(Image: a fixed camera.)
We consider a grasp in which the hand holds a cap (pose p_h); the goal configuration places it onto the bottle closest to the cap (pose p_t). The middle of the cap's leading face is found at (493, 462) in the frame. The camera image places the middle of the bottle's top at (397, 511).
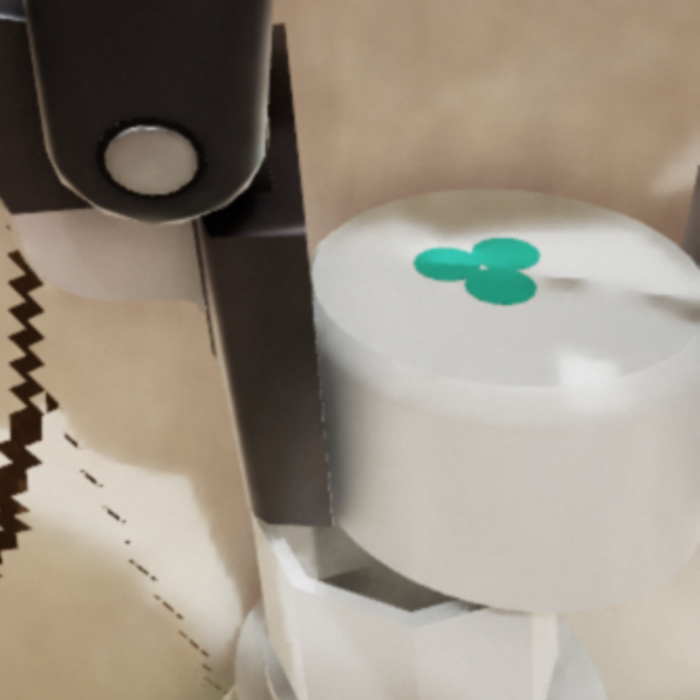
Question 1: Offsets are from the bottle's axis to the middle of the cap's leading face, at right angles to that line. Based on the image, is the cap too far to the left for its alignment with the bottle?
No
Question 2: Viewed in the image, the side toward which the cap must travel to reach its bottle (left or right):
Left
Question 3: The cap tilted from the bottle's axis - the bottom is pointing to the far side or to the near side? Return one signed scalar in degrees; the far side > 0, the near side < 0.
4
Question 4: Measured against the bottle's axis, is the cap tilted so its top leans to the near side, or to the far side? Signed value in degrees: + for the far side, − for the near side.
-4
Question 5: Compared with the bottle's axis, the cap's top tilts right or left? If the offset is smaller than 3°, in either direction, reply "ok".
ok
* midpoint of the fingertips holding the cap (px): (493, 426)
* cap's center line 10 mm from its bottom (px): (494, 367)
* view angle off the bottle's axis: 49°
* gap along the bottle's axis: 3.7 mm
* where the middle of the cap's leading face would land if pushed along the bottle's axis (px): (494, 498)
